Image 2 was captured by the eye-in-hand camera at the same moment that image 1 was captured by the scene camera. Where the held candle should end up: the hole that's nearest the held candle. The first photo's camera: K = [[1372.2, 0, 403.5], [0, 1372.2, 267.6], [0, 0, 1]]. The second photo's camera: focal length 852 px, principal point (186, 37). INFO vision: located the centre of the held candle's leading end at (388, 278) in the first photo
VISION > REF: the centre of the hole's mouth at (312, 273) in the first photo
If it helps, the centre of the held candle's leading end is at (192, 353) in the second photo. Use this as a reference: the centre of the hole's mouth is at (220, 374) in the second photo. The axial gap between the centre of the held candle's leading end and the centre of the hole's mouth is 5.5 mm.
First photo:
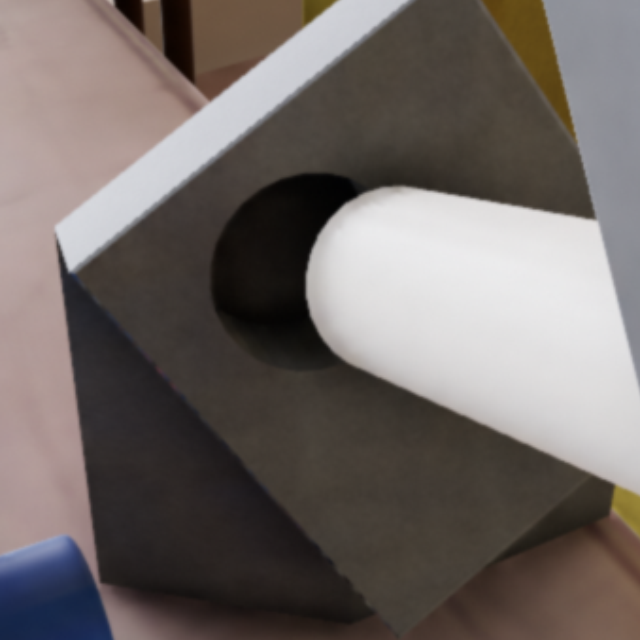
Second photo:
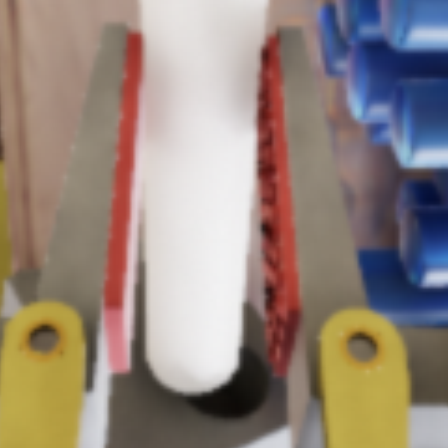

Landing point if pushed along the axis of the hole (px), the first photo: (375, 267)
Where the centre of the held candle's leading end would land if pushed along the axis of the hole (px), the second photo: (188, 368)
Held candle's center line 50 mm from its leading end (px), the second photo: (197, 214)
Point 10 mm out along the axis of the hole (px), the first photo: (332, 295)
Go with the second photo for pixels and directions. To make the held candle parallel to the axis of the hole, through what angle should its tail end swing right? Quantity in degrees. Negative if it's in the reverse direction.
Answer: 8.6
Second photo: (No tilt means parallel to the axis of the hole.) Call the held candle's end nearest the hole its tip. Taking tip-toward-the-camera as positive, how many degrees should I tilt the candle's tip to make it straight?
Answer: 7.7 degrees
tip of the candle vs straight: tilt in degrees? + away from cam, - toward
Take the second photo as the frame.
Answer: +7.7°
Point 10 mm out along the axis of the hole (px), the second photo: (228, 347)
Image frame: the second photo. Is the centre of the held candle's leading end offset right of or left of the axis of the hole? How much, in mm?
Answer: Left, 8.2 mm
